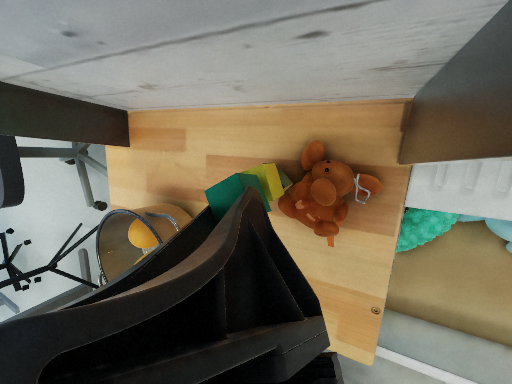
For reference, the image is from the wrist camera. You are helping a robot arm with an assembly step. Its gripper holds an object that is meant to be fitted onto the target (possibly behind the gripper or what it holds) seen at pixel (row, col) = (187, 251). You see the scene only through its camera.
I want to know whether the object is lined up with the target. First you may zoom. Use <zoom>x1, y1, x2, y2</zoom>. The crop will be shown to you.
<zoom>190, 150, 310, 270</zoom>
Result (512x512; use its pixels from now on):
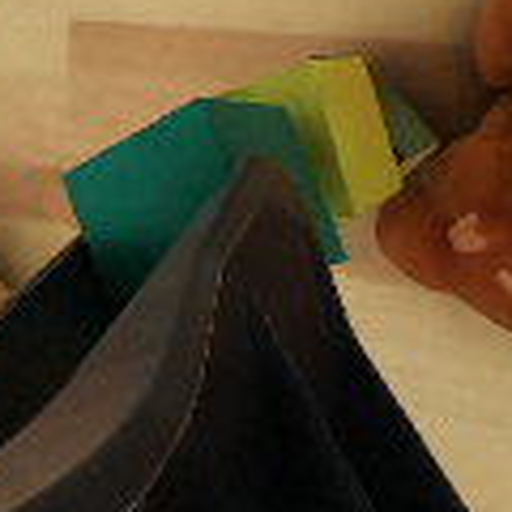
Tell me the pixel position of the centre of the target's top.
[261, 160]
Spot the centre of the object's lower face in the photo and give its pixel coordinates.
[250, 213]
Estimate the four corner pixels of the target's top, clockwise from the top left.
[171, 109], [308, 59], [358, 216], [217, 253]
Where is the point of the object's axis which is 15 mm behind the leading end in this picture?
[207, 219]
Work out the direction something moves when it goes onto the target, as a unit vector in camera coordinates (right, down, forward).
[0.41, -0.16, 0.90]
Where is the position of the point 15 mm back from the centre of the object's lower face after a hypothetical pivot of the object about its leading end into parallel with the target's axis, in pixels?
[210, 231]
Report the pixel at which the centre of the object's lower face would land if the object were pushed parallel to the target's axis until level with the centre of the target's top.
[260, 209]
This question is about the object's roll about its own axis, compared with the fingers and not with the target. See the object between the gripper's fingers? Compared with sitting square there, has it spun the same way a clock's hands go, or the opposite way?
It has spun the opposite way to a clock's hands, by 2.6°.
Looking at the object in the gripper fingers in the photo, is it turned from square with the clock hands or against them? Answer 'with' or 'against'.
against
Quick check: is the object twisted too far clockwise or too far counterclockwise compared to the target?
counterclockwise
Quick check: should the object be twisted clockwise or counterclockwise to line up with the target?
clockwise
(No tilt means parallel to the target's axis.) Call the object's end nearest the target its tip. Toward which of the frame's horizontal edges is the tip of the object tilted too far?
Toward the bottom edge
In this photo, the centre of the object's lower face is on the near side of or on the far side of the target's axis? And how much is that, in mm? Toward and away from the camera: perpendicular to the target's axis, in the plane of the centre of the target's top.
3.6 mm to the far side
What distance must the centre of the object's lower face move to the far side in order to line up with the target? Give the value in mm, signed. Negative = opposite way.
-3.6
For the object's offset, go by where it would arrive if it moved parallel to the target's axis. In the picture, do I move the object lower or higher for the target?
Move it higher in the picture.
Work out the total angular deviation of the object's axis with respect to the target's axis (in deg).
7.4
